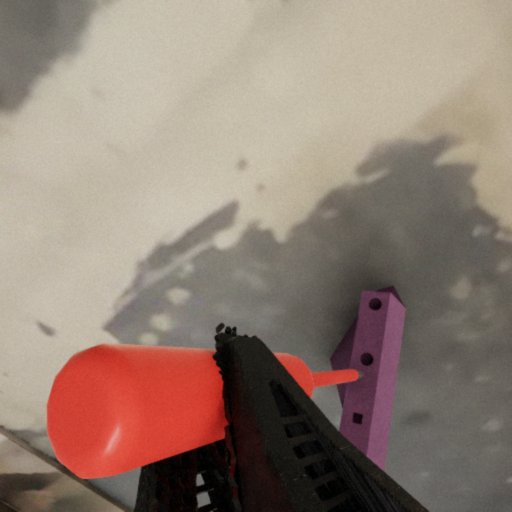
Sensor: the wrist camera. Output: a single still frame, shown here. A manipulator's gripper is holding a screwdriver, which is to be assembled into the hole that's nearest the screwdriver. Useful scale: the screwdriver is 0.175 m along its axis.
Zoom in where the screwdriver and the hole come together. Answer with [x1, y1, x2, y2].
[310, 330, 410, 430]
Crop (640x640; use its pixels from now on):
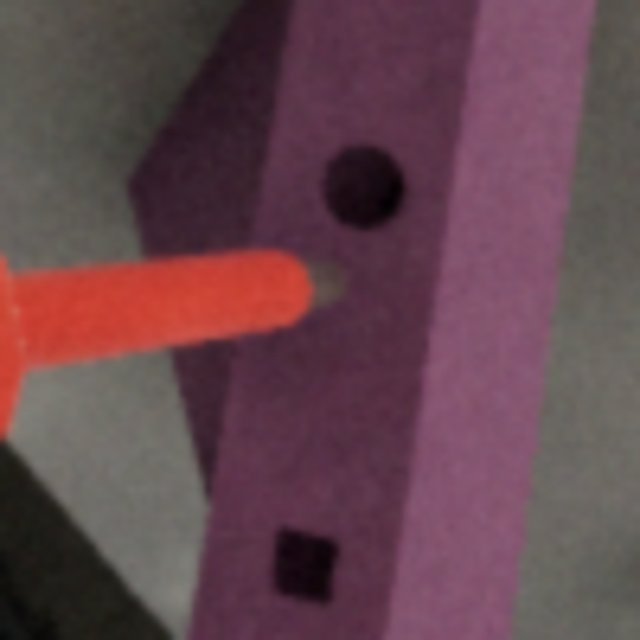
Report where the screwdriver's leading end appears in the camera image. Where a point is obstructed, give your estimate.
(328, 281)
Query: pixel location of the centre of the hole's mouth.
(362, 187)
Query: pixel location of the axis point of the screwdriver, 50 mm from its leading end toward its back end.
(107, 311)
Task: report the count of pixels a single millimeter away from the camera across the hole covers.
11.7
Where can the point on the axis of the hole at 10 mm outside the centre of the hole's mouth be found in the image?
(324, 167)
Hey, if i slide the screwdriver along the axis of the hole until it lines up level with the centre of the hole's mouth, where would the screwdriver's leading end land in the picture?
(352, 291)
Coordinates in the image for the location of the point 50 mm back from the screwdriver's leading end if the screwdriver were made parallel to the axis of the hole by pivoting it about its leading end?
(90, 181)
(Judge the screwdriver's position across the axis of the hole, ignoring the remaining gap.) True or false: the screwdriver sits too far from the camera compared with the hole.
False
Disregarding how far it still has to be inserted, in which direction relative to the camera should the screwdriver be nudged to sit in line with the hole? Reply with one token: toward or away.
away
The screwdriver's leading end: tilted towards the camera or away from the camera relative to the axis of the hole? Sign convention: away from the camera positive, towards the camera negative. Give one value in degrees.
+5.2
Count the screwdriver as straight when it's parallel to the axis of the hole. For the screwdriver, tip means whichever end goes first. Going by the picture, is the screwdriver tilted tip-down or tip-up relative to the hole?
tip-up
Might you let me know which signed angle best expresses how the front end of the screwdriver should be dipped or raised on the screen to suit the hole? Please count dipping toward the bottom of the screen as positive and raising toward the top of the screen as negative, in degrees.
+8.4°
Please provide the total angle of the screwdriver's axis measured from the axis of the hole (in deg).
9.9°
